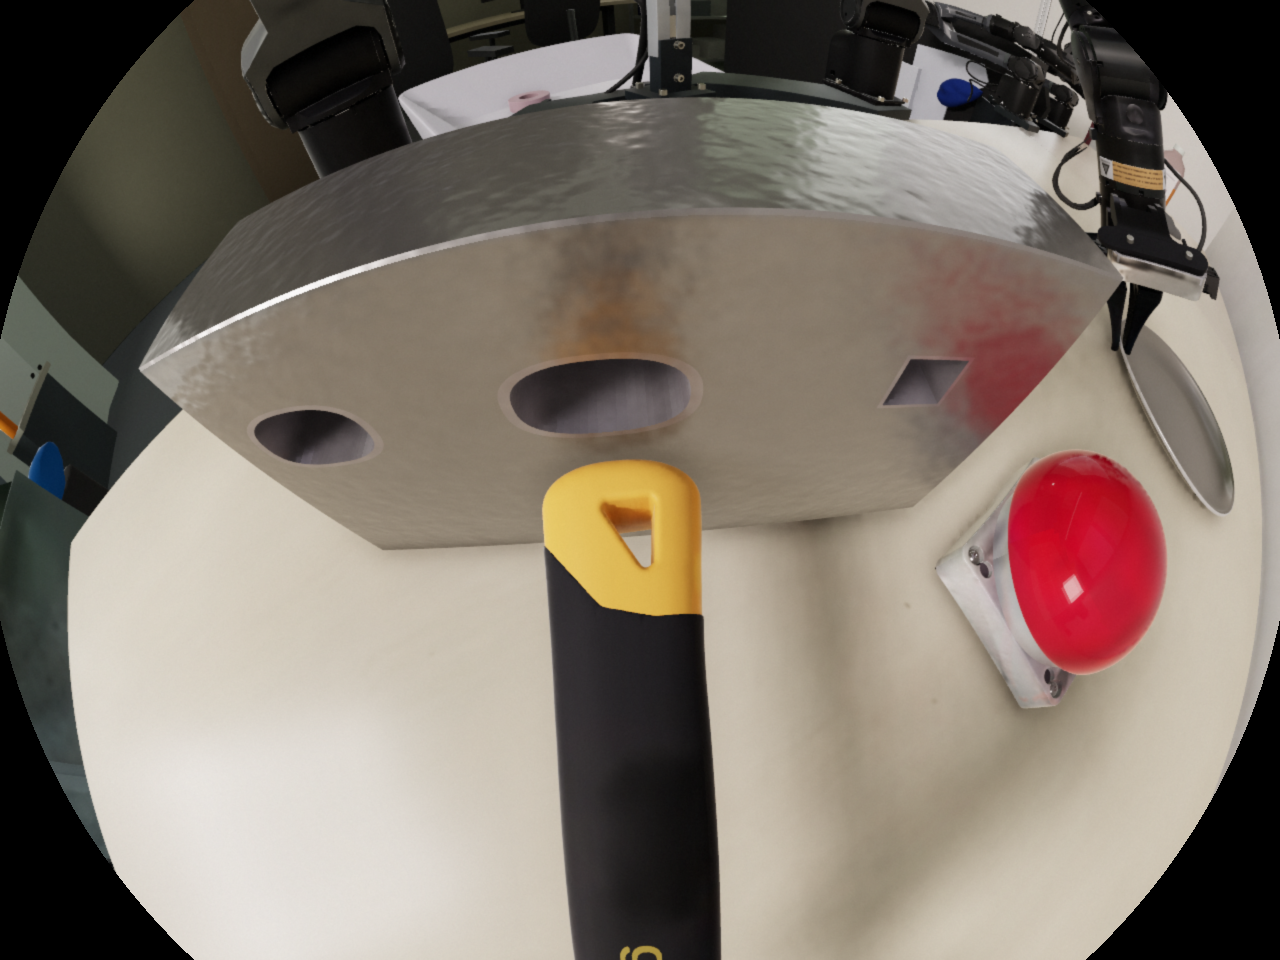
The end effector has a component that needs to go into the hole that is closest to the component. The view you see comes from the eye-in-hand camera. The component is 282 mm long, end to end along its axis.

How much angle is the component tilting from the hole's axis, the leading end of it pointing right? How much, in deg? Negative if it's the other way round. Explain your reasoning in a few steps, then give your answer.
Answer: Leading end at (619, 474)
50 mm back along its center line: (634, 694)
If it were straight, that would be at (632, 694)
The difference has a component of 1.9 px right
At about 4.92 px/mm, that's 1.9 / 4.92 = 0.4 mm
Its back end leans asin(0.4 / 50) = 0° that way
So: 0

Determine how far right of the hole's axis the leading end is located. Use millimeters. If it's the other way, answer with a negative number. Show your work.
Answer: Leading end at (619, 474), hole at (600, 400)
Gap along the axis ≈ 6.8 mm
Pushed straight in, it lands at (618, 449)
Its miss has a component of 16.2 px right
Scale that way ≈ 4.48 px/mm
Offset = 16.2 / 4.48 = 3.6 mm
So: 3.6

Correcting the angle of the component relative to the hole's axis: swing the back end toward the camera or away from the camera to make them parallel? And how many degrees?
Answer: Toward, 1 degree

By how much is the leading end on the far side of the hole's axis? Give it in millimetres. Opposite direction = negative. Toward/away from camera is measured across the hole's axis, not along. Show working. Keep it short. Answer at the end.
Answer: Leading end at (619, 474), hole at (600, 400)
Gap along the axis ≈ 6.8 mm
Pushed straight in, it lands at (618, 449)
Its miss has a component of 50.3 px away from the camera
Scale that way ≈ 2.44 px/mm
Offset = 50.3 / 2.44 = 20.6 mm
So: 20.6
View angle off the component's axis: 64 degrees
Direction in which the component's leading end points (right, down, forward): [-0.07, -0.90, 0.43]
